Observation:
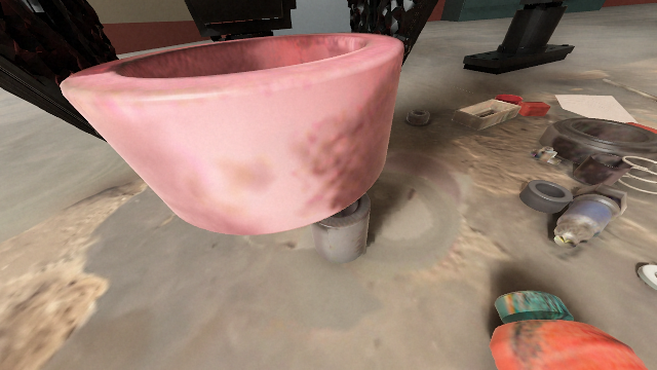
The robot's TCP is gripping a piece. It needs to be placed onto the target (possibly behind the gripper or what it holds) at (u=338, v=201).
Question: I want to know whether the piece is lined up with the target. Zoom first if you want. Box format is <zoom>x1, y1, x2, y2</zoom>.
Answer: <zoom>90, 0, 390, 300</zoom>
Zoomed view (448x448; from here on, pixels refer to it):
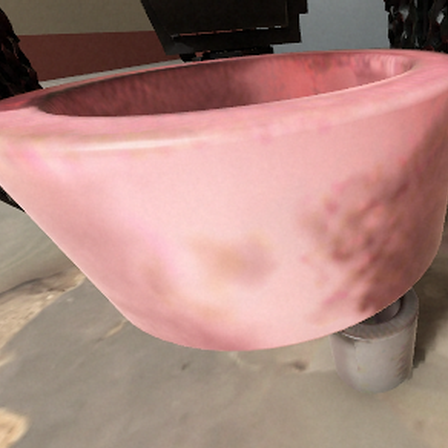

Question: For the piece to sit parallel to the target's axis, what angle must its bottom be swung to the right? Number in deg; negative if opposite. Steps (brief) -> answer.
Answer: Bottom at [286, 223]
20 mm back along its center line: [262, 130]
If it were straight, that would be at [262, 130]
The difference has a component of 0.5 px to the right
At about 5.43 px/mm, that's 0.5 / 5.43 = 0.1 mm
Its back end leans asin(0.1 / 20) = 0° that way
So: 0

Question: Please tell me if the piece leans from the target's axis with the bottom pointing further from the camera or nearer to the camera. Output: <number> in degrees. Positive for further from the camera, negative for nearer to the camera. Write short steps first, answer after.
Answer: If it were straight, the piece would be seen about 61° from end-on
It's seen about 60° from end-on
Its back end leans 61 - 60 = 1° nearer to the camera, so its bottom points further from the camera
So: 1

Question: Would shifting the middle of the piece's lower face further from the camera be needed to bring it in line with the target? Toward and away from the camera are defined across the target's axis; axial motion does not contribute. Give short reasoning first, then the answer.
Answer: Bottom at [286, 223], target at [370, 300]
Gap along the axis ≈ 26.1 mm
Pushed straight on, it lands at [306, 300]
Its miss has a component of 9.9 px further from the camera
Scale that way ≈ 2.46 px/mm
Offset = 9.9 / 2.46 = 4.0 mm
So: no

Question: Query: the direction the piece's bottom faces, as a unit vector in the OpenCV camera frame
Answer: [0.06, 0.74, 0.67]

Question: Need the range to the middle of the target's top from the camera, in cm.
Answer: 8.2 cm

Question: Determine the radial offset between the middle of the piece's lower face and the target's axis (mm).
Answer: 18.6
